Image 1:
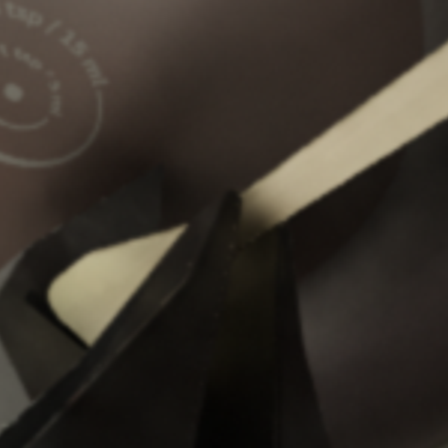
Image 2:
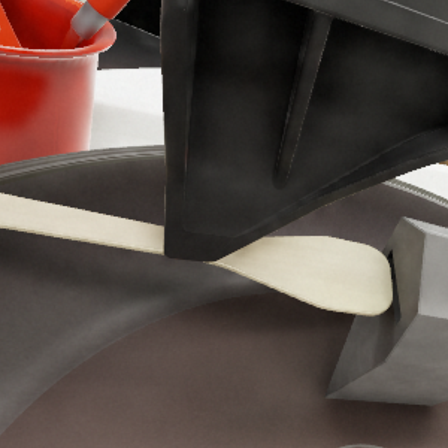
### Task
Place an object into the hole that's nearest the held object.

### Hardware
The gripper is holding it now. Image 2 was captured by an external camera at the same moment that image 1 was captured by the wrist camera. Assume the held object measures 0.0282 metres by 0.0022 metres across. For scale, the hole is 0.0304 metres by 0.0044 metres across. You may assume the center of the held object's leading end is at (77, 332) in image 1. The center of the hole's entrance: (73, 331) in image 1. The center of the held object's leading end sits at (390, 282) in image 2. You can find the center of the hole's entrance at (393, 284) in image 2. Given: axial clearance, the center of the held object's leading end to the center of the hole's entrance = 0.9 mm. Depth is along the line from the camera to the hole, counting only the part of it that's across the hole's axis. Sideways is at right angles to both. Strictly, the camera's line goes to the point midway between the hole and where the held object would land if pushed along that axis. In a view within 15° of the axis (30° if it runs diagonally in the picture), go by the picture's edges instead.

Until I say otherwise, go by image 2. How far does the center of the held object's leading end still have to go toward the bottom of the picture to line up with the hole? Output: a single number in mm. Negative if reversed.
1
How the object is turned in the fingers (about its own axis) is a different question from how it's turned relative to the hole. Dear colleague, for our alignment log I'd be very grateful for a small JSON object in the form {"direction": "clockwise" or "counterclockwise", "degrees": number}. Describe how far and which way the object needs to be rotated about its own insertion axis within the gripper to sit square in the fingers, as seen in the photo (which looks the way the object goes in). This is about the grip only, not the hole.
{"direction": "counterclockwise", "degrees": 12}
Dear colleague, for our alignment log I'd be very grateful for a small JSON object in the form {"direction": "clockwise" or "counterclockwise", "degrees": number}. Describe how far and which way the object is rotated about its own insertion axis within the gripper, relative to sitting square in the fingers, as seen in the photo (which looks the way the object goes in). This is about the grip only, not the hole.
{"direction": "clockwise", "degrees": 12}
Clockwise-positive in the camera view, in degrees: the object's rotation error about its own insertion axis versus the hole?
4°
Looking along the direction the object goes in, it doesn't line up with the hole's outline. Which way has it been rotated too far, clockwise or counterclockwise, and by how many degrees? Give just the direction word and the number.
clockwise 4
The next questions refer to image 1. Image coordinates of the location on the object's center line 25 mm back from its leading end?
(137, 291)
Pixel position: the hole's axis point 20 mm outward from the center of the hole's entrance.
(119, 300)
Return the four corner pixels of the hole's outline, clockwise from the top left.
(30, 288), (121, 361), (115, 374), (23, 300)
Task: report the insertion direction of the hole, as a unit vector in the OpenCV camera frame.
[-0.52, 0.42, 0.74]
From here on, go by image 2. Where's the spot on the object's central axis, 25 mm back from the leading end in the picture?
(316, 268)
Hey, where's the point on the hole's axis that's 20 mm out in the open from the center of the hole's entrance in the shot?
(335, 273)
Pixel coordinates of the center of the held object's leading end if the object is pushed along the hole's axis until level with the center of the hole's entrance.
(393, 283)
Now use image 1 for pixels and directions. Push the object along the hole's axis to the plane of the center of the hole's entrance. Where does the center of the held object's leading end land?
(76, 333)
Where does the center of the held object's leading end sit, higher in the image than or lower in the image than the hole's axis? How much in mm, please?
1 mm lower
